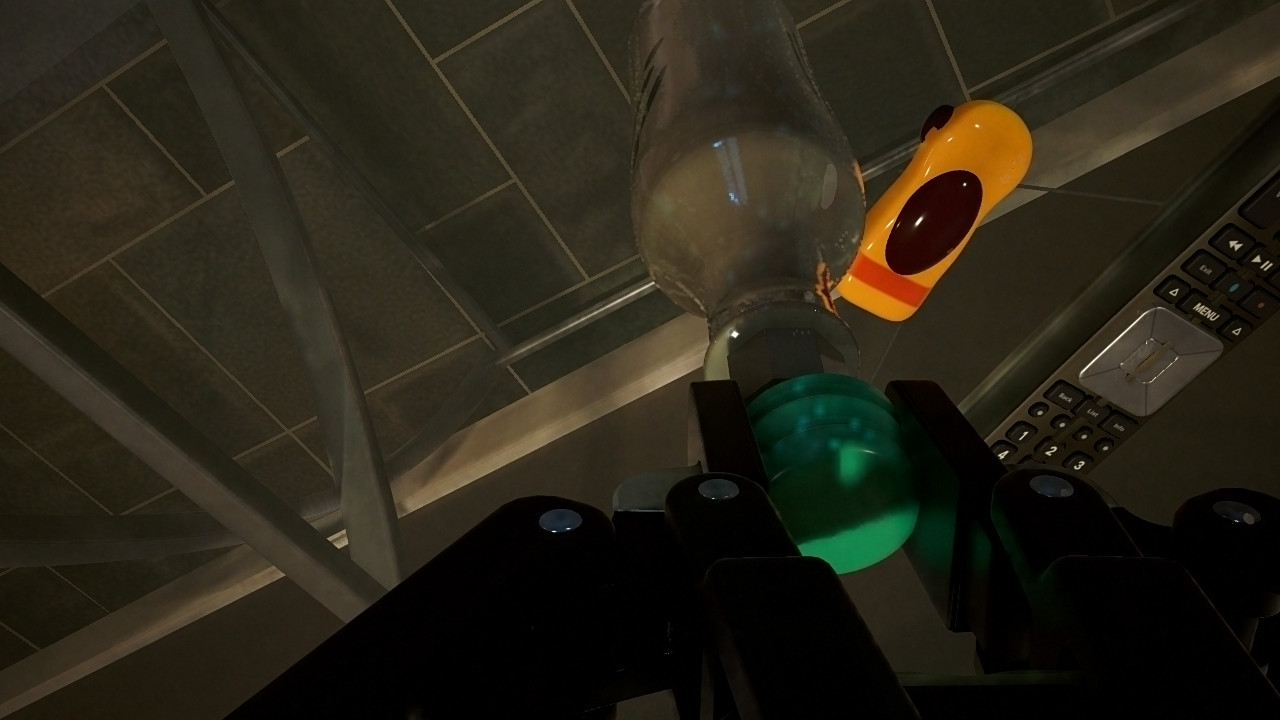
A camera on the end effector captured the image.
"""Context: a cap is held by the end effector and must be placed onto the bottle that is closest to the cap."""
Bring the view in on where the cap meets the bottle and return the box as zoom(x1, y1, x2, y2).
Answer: zoom(680, 270, 960, 550)
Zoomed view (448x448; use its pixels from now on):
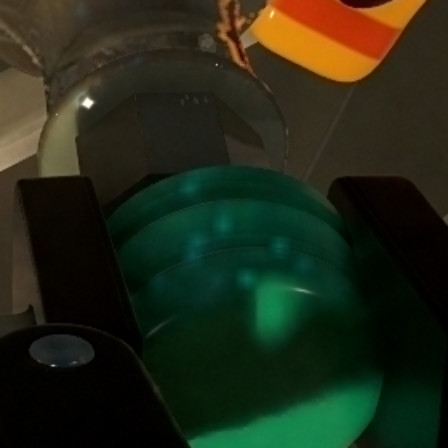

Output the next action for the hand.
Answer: Shift the cap 2.8 mm to the left and 1.8 mm further from the camera. Then push it straight on.

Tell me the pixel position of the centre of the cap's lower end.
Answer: [215, 270]

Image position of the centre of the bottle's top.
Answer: [181, 251]

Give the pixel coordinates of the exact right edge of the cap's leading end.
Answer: [352, 243]

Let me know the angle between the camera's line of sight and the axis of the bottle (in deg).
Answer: 42°

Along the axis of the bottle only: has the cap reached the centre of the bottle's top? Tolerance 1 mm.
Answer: no

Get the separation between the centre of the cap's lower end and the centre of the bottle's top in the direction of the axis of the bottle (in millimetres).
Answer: 5.7 mm

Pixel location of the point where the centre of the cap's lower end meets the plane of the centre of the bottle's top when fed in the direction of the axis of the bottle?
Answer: [207, 232]

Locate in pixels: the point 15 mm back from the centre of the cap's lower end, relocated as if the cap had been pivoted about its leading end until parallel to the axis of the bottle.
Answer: [241, 383]

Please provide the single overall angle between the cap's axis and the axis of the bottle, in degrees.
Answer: 1°
